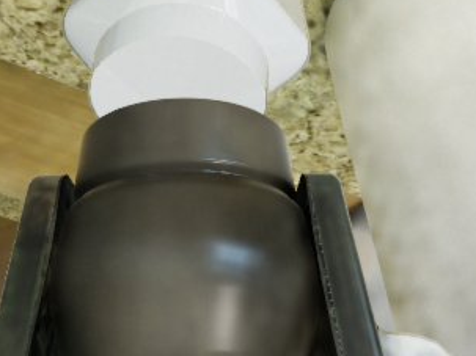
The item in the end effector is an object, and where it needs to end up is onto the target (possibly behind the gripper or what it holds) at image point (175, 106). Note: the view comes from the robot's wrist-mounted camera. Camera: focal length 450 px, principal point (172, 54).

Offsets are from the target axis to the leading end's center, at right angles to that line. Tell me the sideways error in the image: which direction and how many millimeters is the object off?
Right, 2.9 mm
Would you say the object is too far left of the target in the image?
No
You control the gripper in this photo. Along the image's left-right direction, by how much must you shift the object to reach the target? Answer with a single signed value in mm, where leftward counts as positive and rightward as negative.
+2.9 mm
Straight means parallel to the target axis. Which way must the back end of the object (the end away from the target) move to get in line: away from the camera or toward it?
Toward it
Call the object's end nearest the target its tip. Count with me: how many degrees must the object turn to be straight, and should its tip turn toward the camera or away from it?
12 degrees, away from the camera.
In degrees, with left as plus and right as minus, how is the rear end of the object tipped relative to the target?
-6°
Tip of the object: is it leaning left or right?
Left.
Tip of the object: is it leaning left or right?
Left.
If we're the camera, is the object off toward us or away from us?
away from us
